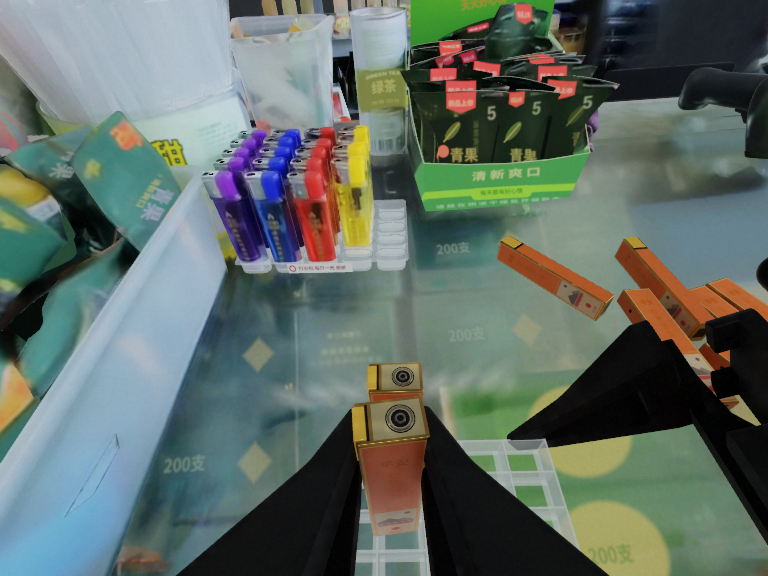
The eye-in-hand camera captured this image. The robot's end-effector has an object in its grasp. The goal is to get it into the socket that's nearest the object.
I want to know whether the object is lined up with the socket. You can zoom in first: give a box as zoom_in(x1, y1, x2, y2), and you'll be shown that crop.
zoom_in(340, 426, 490, 576)
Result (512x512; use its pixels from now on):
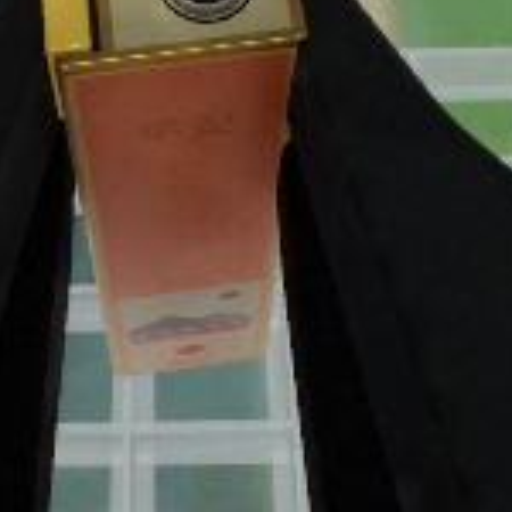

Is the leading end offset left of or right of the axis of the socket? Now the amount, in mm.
Left, 2.7 mm

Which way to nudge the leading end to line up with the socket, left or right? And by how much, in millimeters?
Right, 2.7 mm

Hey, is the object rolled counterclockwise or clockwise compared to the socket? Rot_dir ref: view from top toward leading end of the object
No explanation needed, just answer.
Counterclockwise

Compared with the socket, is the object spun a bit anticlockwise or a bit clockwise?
anticlockwise

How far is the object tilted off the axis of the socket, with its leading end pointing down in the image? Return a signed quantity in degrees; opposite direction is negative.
1

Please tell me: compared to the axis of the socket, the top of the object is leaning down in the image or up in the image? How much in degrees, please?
Up, 1°

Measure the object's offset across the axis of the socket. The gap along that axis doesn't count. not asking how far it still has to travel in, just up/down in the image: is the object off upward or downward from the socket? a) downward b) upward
b

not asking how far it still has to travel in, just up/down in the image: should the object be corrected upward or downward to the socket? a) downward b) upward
a

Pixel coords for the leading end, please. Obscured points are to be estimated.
x=184, y=312

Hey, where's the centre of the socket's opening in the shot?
x=209, y=353

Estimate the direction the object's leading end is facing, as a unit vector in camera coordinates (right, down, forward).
[0.03, 0.72, 0.69]

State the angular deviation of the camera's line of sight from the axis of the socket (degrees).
12°

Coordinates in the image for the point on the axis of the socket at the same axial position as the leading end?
x=208, y=338

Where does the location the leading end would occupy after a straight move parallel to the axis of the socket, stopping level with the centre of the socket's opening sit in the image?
x=186, y=328
